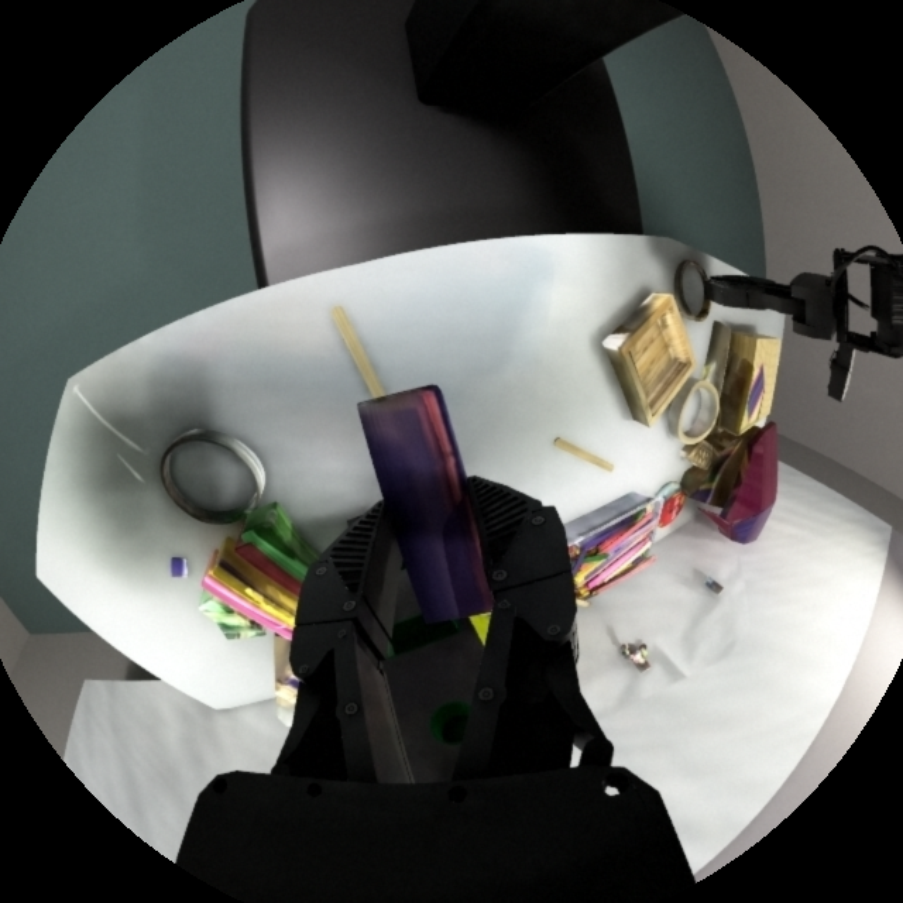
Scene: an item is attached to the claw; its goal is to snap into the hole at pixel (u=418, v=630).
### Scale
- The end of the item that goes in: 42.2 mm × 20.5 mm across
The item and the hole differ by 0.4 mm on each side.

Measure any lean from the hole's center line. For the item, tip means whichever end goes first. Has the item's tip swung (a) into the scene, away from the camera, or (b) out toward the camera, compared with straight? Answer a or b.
b
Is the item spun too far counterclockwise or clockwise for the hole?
Clockwise
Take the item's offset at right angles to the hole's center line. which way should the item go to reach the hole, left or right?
left
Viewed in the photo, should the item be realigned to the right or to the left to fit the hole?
Left
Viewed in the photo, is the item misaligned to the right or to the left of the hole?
Right
